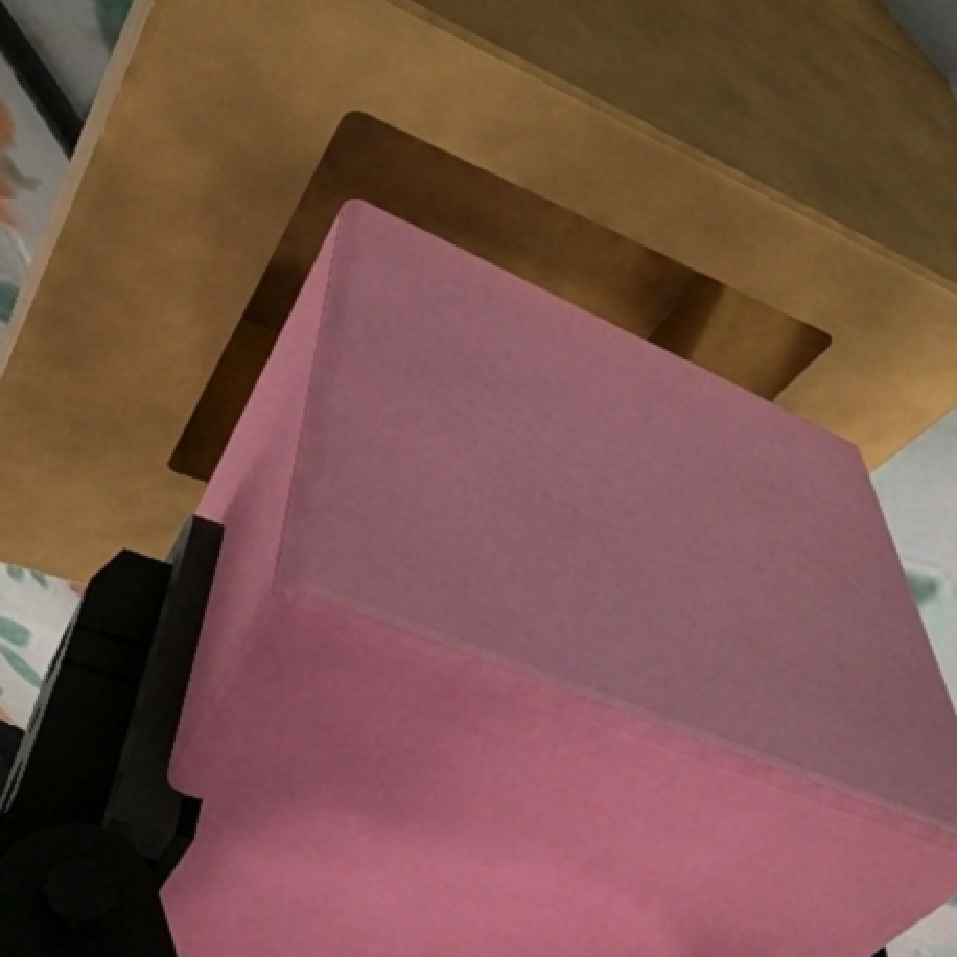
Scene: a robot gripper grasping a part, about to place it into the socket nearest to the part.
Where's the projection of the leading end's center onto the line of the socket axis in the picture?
(482,519)
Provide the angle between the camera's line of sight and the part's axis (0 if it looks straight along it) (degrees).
43 degrees
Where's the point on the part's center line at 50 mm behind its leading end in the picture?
(487,859)
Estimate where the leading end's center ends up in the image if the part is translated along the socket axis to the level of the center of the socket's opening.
(489,402)
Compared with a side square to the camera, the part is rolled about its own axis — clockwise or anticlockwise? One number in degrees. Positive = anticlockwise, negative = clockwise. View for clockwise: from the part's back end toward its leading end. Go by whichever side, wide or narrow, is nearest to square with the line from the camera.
-29
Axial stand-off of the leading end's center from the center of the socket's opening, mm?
20.2 mm
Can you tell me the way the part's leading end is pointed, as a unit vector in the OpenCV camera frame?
[-0.03, -0.65, 0.76]
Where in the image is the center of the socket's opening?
(482,404)
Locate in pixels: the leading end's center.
(490,518)
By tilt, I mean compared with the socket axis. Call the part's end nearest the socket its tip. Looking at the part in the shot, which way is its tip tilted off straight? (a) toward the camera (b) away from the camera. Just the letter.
b
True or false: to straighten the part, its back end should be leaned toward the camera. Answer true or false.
false
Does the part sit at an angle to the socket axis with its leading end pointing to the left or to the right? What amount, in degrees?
right, 1 degree
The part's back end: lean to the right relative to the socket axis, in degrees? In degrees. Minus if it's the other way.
-1
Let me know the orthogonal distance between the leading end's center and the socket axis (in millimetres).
1.1 mm
